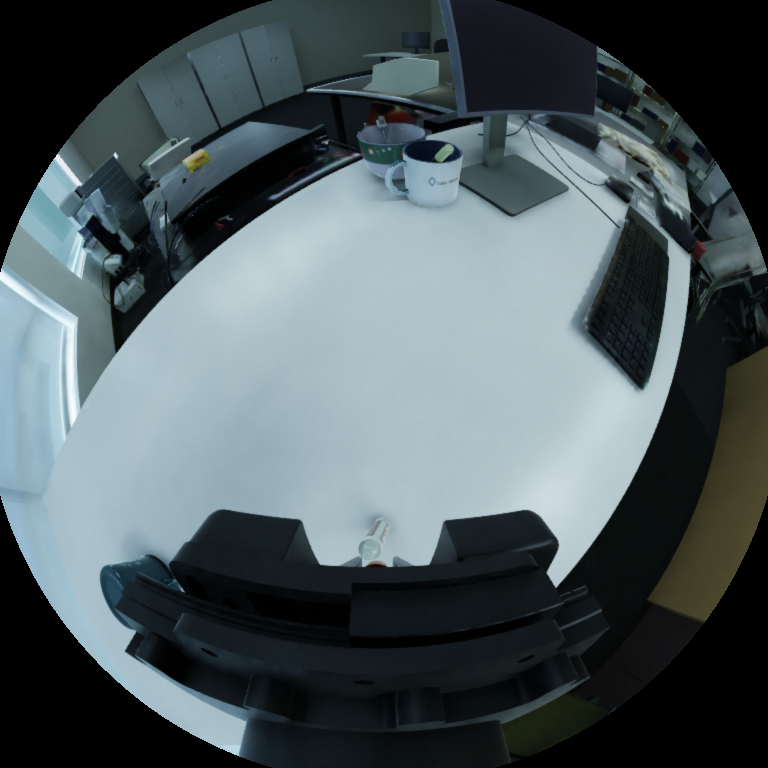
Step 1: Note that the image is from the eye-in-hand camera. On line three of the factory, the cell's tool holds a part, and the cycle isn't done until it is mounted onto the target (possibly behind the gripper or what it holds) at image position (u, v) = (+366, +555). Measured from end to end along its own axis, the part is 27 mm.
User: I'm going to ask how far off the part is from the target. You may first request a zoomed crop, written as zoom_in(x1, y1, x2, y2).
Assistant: zoom_in(330, 520, 430, 620)
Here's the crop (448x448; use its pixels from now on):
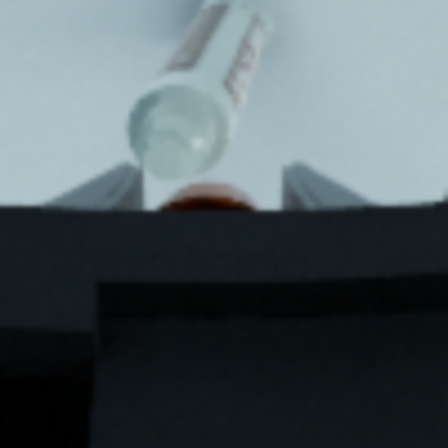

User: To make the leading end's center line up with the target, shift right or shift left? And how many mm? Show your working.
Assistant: Leading end at (212, 232), target at (163, 160)
Gap along the axis ≈ 29.2 mm
Pushed straight on, it lands at (229, 166)
Its miss has a component of 64.3 px right
Scale that way ≈ 6.53 px/mm
Offset = 64.3 / 6.53 = 9.8 mm
Final answer: 9.8 mm left

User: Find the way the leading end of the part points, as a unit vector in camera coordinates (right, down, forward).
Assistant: [0.04, 0.43, 0.90]

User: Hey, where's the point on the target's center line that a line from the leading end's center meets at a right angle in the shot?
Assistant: (136, 223)

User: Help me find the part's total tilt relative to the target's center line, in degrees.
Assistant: 8
